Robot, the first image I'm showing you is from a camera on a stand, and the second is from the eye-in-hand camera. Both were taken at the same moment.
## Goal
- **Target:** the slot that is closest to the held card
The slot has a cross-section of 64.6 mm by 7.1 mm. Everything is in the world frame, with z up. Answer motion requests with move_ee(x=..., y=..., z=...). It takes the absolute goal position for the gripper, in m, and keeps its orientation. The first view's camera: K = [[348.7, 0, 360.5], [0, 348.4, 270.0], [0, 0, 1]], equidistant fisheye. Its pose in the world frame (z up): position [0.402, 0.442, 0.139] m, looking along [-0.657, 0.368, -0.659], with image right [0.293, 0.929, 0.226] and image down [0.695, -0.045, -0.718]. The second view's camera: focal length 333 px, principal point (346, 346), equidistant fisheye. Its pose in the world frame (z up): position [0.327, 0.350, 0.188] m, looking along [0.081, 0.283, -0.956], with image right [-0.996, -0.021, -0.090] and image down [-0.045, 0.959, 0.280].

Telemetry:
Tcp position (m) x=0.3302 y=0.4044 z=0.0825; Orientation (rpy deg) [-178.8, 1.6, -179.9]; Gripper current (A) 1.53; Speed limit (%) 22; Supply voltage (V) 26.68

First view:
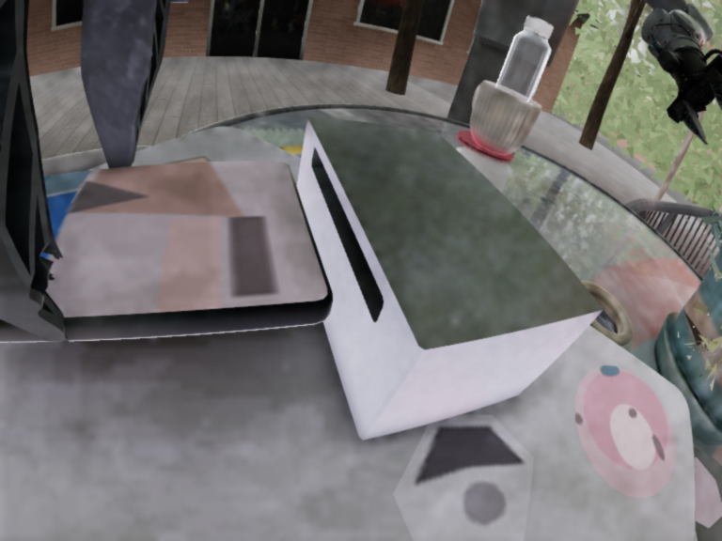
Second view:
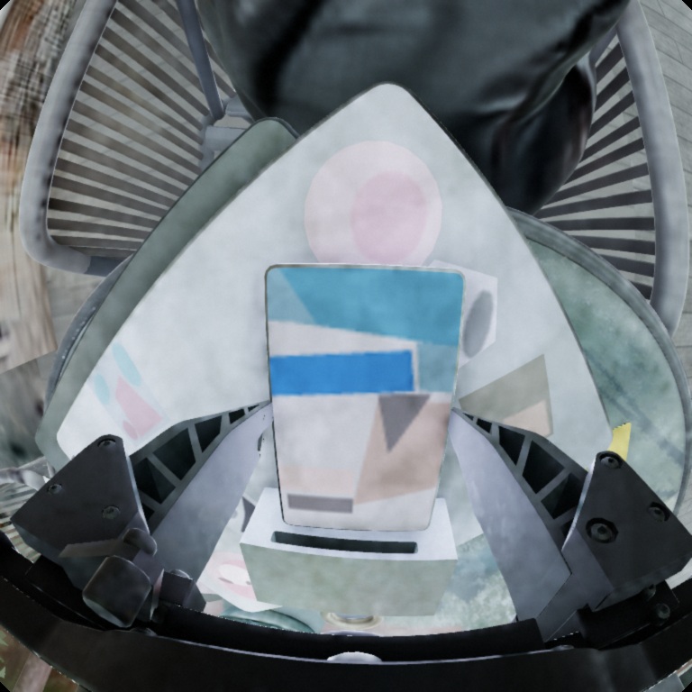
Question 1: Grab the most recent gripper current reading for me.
1.53 A
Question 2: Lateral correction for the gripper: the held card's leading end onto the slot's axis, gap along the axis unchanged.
move_ee(x=0.3347, y=0.4044, z=0.0887)
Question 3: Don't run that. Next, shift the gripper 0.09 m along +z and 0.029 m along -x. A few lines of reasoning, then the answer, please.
Now at x=0.3302 y=0.4044 z=0.0825
Move by x=-0.0290 y=0.0000 z=0.0900
x: 0.3302 - 0.0290 = 0.3012
y: 0.4044 + 0.0000 = 0.4044
z: 0.0825 + 0.0900 = 0.1725
=> move_ee(x=0.3012, y=0.4044, z=0.1725)
